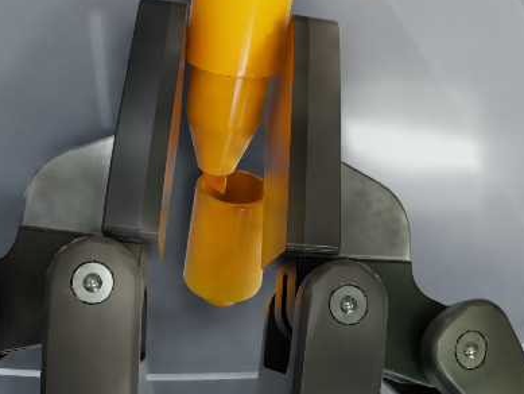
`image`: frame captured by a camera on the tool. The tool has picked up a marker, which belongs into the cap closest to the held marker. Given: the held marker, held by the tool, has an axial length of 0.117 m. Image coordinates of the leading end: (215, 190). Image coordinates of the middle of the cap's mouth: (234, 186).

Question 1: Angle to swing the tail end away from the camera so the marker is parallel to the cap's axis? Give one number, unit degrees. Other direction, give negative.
0
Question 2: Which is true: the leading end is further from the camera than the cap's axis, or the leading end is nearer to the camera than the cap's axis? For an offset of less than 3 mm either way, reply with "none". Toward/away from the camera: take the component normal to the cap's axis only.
nearer
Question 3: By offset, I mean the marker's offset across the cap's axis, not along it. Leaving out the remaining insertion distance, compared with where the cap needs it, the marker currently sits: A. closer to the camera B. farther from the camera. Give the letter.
A
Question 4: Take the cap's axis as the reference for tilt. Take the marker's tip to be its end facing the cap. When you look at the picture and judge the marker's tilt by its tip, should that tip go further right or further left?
The tip should go further right.
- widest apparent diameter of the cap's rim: 65 px
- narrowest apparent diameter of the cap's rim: 32 px
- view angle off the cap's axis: 60 degrees
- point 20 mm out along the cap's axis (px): (246, 96)
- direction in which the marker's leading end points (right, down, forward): [-0.16, 0.90, 0.40]
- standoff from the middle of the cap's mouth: 0.0022 m
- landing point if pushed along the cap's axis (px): (214, 200)
